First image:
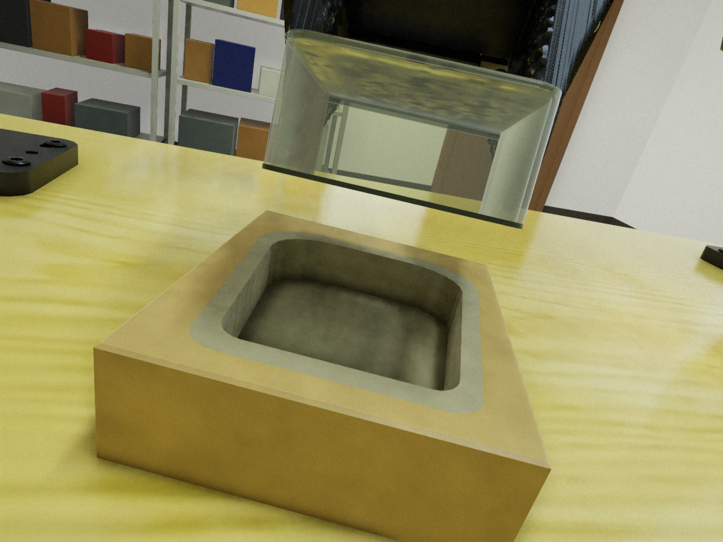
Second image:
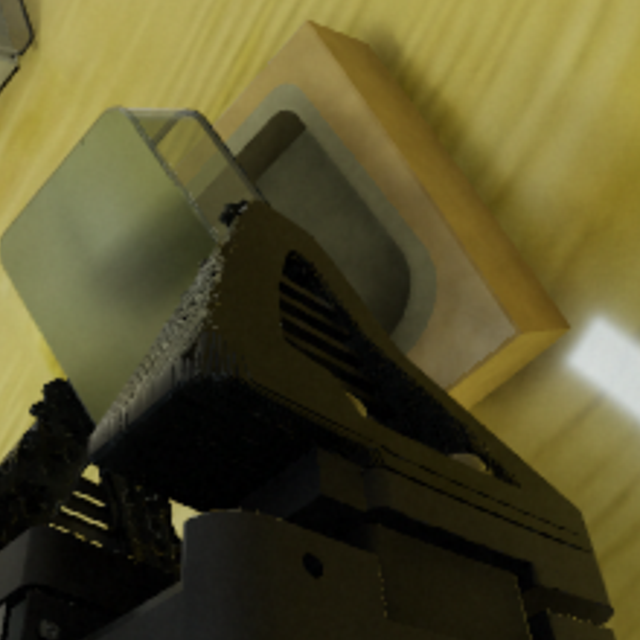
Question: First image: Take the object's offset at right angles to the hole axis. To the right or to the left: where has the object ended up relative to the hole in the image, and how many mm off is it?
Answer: To the right, 3 mm
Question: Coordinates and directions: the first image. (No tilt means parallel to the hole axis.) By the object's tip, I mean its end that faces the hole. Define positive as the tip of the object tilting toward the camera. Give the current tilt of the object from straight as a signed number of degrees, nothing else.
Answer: 13.4
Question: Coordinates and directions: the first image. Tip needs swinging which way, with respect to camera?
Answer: Away from the camera.
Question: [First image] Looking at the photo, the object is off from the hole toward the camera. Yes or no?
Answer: No
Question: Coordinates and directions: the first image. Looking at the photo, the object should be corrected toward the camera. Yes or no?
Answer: Yes
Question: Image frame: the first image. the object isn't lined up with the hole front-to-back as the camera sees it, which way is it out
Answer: back, away from the camera
